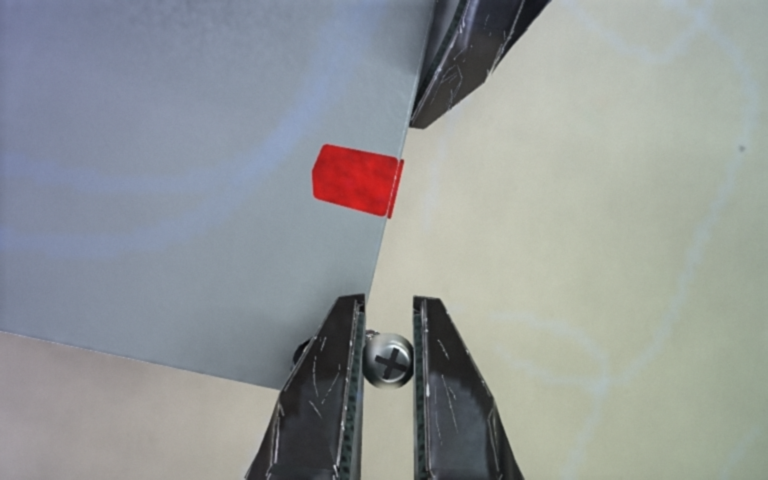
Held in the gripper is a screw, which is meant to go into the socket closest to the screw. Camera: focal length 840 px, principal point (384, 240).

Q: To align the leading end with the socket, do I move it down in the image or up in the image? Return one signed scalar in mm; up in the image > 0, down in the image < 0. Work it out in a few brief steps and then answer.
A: Leading end at (368, 342), socket at (318, 364)
Gap along the axis ≈ 1.5 mm
Pushed straight in, it lands at (367, 340)
Its miss has a component of 22.6 px up in the image
Scale that way ≈ 6.45 px/mm
Offset = 22.6 / 6.45 = 3.5 mm
Answer: -3.5
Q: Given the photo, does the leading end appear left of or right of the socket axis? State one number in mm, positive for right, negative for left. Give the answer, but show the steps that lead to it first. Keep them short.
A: Leading end at (368, 342), socket at (318, 364)
Gap along the axis ≈ 1.5 mm
Pushed straight in, it lands at (367, 340)
Its miss has a component of 49.1 px right
Scale that way ≈ 6.43 px/mm
Offset = 49.1 / 6.43 = 7.6 mm
Answer: 7.6
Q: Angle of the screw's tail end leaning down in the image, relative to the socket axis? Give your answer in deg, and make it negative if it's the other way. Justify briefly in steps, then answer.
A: Leading end at (368, 342)
20 mm back along its center line: (386, 359)
If it were straight, that would be at (385, 360)
The difference has a component of 0.8 px up in the image
At about 7.67 px/mm, that's 0.8 / 7.67 = 0.1 mm
Its tail end leans asin(0.1 / 20) = 0° that way
Answer: 0
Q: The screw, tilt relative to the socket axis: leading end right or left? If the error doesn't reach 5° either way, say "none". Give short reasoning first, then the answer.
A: Leading end at (368, 342)
20 mm back along its center line: (386, 359)
If it were straight, that would be at (385, 360)
The difference has a component of 1.1 px right
At about 7.61 px/mm, that's 1.1 / 7.61 = 0.1 mm
Its tail end leans asin(0.1 / 20) = 0° that way
Answer: none
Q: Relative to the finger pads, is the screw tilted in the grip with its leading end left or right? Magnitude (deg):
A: left, 9°
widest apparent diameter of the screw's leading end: 28 px
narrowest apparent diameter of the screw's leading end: 27 px
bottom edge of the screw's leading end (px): (368, 356)
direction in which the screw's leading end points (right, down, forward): [-0.13, 0.01, 0.99]
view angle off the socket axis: 9°
